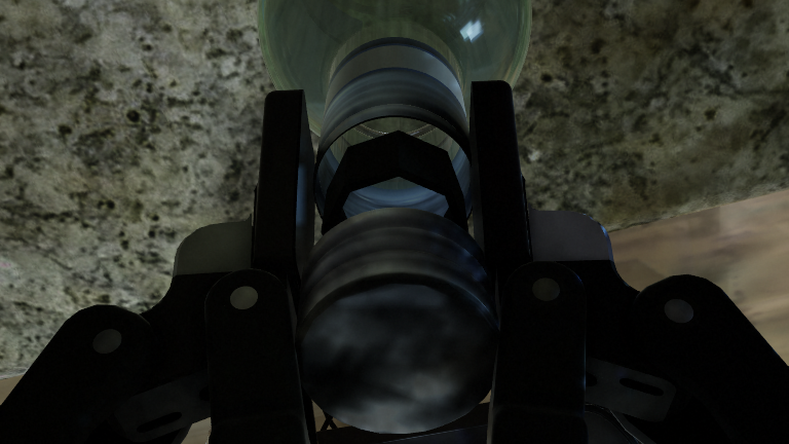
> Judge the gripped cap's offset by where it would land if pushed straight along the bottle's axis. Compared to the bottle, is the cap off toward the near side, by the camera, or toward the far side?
Toward the far side, 3.1 mm.
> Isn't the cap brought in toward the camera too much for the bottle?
No
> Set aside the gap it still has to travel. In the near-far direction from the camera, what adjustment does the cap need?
Move it nearer the camera.
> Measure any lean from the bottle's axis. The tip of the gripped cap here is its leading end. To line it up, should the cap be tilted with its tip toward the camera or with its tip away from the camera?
Tilt it 4° with its tip away from the camera.
